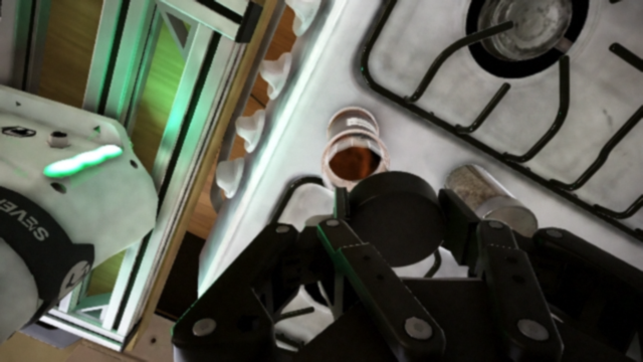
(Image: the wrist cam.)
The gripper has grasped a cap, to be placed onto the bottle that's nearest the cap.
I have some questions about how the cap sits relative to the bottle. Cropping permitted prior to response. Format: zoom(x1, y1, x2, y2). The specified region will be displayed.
zoom(310, 60, 540, 290)
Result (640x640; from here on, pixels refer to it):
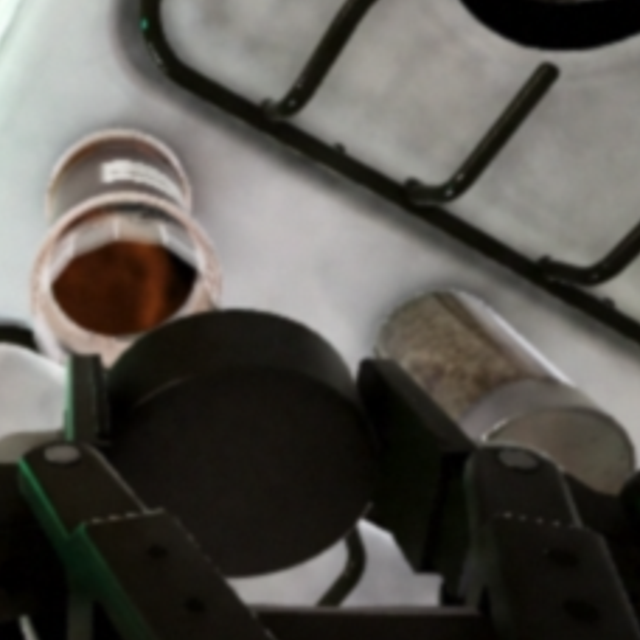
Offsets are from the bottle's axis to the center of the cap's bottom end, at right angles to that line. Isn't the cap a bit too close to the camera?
No
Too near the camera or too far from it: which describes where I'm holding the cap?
Too far from it.
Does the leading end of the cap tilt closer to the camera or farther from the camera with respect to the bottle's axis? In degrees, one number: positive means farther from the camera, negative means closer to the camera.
-10
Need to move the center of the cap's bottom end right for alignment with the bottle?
no
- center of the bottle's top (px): (127, 325)
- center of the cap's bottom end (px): (223, 418)
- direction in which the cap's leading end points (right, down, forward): [0.06, -0.54, 0.84]
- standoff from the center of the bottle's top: 37 mm
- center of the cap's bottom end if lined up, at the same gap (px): (133, 398)
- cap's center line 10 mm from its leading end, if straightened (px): (230, 444)
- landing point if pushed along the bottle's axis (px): (202, 342)
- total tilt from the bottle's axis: 10 degrees
